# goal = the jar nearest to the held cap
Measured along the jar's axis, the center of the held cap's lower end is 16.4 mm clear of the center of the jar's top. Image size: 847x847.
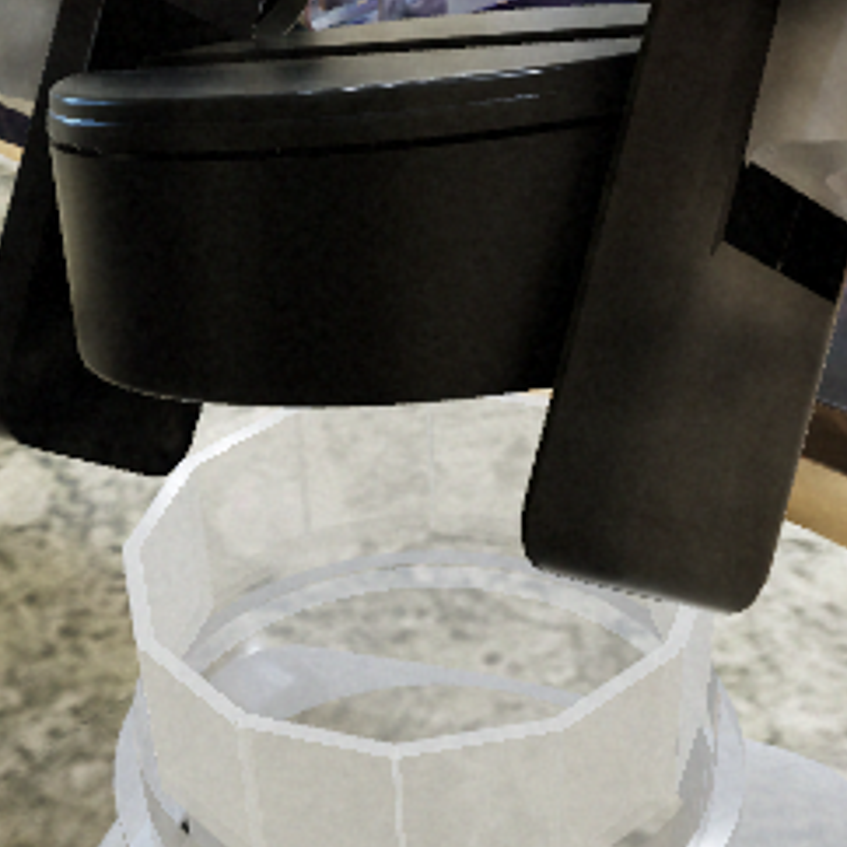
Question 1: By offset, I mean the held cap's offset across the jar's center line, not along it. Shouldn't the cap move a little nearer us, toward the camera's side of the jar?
Yes

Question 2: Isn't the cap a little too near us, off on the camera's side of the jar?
No

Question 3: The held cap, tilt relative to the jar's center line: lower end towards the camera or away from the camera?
Towards

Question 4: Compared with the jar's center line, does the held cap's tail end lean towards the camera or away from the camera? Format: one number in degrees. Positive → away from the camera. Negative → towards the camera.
20.0

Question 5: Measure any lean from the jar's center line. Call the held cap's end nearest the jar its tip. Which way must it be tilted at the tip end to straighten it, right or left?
left

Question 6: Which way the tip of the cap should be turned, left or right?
It should be turned to the left.

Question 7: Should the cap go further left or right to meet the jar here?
left

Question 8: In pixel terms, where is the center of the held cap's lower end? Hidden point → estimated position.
x=422, y=319

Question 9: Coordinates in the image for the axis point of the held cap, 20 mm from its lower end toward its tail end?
x=403, y=51

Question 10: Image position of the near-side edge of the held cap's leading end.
x=424, y=407

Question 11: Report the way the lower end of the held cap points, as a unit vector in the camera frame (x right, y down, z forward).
[0.10, 0.93, 0.35]

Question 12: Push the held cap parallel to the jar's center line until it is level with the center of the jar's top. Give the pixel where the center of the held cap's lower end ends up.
x=429, y=489
